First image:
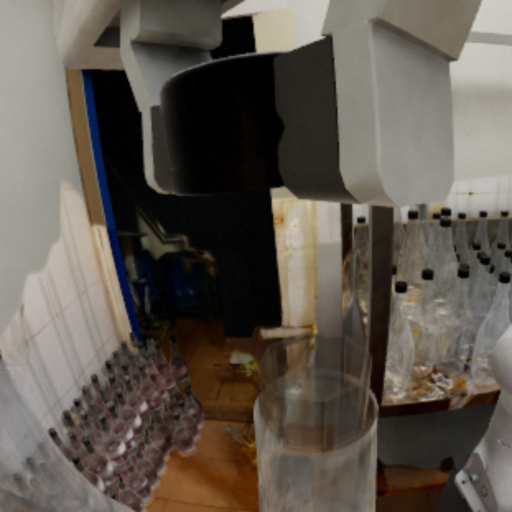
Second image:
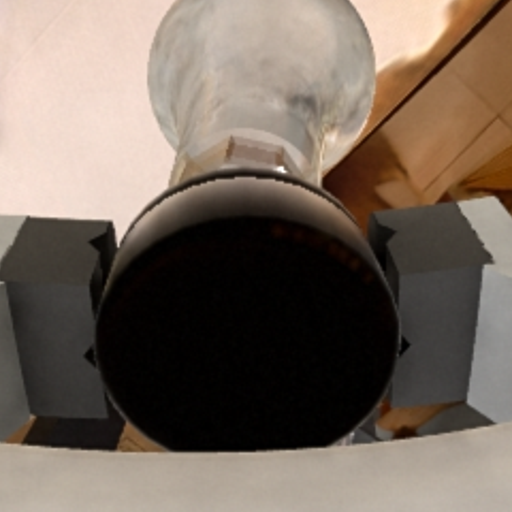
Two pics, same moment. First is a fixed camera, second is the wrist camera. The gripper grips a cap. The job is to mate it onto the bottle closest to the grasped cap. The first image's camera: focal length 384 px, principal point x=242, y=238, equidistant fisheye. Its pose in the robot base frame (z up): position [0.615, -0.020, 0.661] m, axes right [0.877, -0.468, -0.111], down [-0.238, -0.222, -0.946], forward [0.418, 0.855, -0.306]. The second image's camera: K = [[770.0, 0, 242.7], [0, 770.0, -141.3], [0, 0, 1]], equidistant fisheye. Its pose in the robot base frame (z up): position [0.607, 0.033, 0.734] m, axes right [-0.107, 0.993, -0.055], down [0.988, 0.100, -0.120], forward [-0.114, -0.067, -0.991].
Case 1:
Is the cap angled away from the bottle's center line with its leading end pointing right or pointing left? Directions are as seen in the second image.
left

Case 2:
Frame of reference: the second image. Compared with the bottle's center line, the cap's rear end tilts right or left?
right

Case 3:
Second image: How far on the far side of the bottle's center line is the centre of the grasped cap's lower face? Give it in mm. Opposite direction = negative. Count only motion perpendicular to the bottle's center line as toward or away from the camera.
-6.7

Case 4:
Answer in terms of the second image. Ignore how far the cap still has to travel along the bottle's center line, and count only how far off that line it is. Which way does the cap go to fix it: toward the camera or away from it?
Away from the camera, 6.7 mm.

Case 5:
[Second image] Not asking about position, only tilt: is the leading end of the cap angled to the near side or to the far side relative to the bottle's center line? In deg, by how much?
0°

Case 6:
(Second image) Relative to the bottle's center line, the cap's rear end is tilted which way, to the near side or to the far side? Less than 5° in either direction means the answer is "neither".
neither
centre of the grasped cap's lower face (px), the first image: x=265, y=178
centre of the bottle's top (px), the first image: x=314, y=362
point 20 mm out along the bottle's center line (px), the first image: x=311, y=273
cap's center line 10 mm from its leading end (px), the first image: x=256, y=117
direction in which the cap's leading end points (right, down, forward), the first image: [0.14, 0.96, 0.24]
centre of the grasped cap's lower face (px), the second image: x=243, y=285
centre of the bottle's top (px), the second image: x=239, y=224
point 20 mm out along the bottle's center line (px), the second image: x=230, y=271
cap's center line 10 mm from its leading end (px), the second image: x=246, y=324
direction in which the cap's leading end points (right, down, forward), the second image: [-0.02, 0.11, 0.99]
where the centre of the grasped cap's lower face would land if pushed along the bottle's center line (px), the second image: x=256, y=188
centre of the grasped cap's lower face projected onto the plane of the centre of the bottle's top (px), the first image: x=282, y=370

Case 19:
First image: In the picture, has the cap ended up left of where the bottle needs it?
Yes

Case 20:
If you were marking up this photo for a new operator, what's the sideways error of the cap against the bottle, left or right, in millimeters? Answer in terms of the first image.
Left, 6.7 mm

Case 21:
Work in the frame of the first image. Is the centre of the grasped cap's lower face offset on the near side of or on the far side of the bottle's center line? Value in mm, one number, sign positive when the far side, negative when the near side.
-1.9
